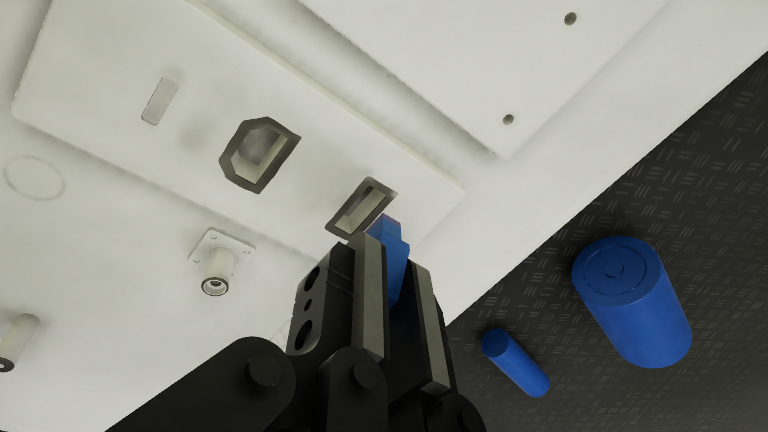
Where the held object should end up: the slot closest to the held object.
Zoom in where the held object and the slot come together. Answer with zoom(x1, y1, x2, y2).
zoom(310, 140, 450, 280)
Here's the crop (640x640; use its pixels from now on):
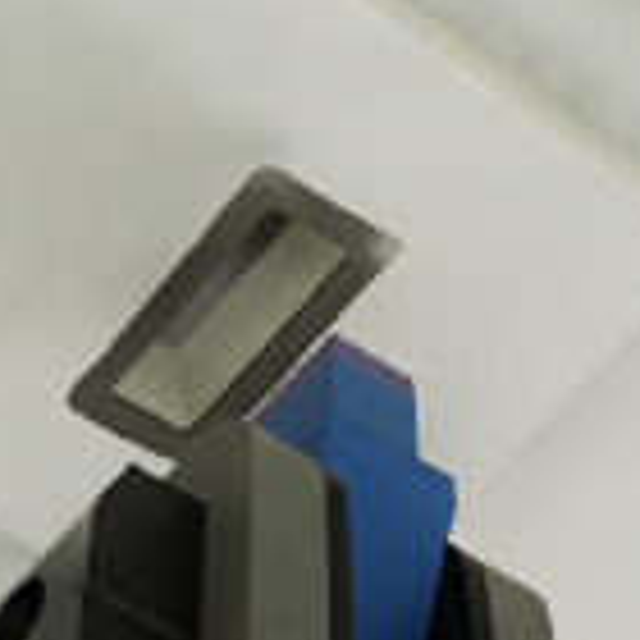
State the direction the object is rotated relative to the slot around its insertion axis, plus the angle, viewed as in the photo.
counterclockwise, 2.2°
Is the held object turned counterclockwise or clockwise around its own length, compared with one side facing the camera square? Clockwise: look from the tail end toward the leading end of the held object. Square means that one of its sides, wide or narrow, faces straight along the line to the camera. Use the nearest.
clockwise
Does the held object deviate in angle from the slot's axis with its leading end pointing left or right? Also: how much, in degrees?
8.2° right
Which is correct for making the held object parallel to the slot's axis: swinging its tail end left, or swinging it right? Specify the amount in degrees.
8.2° right
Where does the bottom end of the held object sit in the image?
[287, 443]
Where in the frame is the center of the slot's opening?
[228, 326]
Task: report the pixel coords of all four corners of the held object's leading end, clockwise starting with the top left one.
[333, 331], [415, 379], [246, 547], [166, 504]
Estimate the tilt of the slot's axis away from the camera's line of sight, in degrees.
36.1
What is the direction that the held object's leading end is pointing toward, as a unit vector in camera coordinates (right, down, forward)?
[-0.01, -0.62, 0.78]
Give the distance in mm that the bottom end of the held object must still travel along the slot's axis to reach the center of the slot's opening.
14.5 mm
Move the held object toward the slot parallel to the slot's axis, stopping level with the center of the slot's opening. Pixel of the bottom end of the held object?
[261, 315]
